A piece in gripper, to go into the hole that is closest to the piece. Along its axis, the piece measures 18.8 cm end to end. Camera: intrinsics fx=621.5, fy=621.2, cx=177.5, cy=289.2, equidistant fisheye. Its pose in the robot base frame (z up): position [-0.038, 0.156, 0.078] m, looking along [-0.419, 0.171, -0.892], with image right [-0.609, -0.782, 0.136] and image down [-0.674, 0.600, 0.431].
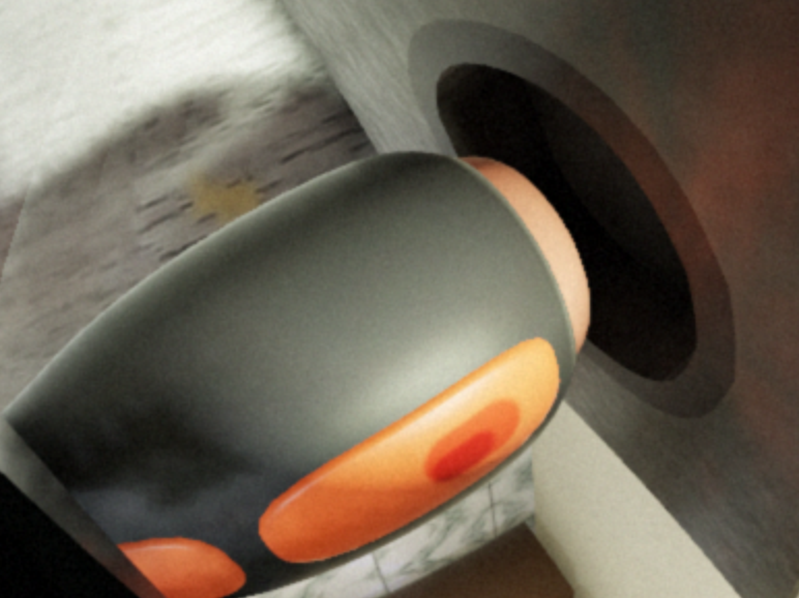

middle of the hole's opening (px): (557, 227)
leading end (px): (557, 231)
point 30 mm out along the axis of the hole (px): (294, 429)
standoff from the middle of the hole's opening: 0.000 m
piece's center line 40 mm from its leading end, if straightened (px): (208, 491)
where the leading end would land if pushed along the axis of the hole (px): (557, 231)
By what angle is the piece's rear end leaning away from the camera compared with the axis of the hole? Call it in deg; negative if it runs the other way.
0.8
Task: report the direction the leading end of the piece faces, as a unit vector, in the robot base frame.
[-0.08, -0.99, 0.08]
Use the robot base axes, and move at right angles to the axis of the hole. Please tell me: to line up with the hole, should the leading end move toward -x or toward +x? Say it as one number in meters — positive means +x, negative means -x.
0.001
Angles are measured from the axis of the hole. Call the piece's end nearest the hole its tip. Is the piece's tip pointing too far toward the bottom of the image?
Yes
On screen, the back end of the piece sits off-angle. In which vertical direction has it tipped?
Up
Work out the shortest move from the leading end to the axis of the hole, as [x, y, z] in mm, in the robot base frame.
[0.7, 0.0, 0.3]
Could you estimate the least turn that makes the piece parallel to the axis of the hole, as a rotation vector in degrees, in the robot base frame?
[5, 0, 4]
